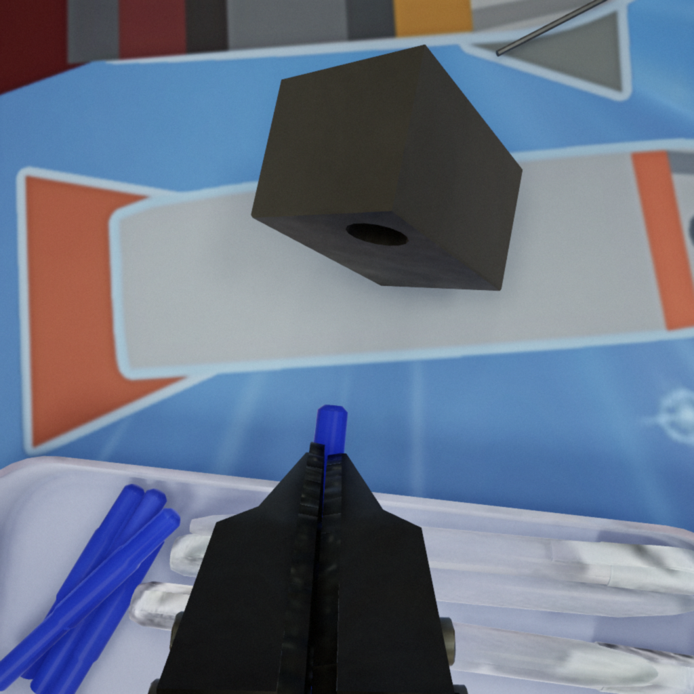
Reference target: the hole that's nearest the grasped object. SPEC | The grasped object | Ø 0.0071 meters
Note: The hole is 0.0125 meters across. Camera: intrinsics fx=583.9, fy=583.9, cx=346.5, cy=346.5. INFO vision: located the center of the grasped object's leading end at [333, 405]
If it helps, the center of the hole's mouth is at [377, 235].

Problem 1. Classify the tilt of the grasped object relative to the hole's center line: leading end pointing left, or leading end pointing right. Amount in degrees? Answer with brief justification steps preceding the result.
Leading end at [333, 405]
10 mm back along its center line: [327, 457]
If it were straight, that would be at [322, 456]
The difference has a component of 4.9 px right
At about 5.18 px/mm, that's 4.9 / 5.18 = 0.9 mm
Its rear end leans asin(0.9 / 10) = 5° that way, so its leading end points left
=> left, 5°

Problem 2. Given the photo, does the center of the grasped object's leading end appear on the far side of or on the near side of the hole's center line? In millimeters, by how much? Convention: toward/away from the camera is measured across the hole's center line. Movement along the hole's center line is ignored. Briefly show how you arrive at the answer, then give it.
Leading end at [333, 405], hole at [377, 235]
Gap along the axis ≈ 34.5 mm
Pushed straight in, it lands at [367, 235]
Its miss has a component of 2.6 px to the far side
Scale that way ≈ 1.48 px/mm
Offset = 2.6 / 1.48 = 1.8 mm
=> far side, 1.8 mm

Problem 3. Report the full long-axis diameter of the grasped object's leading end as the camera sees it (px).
31 px

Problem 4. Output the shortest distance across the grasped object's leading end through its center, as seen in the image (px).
1 px

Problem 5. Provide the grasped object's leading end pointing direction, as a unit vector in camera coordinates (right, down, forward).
[0.10, -0.99, 0.09]

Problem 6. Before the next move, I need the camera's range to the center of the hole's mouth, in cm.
11.8 cm

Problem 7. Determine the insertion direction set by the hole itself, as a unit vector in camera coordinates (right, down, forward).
[0.20, -0.98, 0.10]

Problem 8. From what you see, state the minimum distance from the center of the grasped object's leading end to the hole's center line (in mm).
2.5 mm
